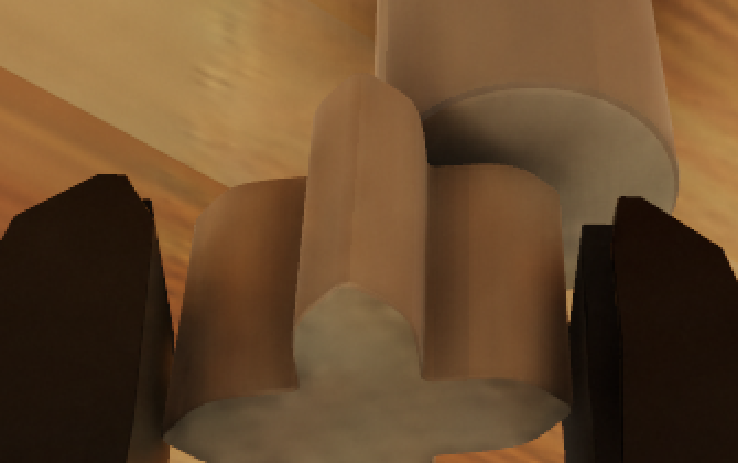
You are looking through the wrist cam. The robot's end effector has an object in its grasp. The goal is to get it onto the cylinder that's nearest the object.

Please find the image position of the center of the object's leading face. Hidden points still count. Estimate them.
[377, 208]
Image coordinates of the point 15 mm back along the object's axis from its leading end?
[371, 334]
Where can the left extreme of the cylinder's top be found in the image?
[371, 203]
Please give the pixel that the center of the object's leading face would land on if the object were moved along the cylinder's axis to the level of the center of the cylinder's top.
[378, 191]
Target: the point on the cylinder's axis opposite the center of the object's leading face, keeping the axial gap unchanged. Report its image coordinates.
[528, 216]
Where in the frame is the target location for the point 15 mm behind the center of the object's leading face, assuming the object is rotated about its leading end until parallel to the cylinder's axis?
[374, 335]
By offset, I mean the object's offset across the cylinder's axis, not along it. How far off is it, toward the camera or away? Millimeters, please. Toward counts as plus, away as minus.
+1.6 mm
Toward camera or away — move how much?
1.6 mm away from the camera.
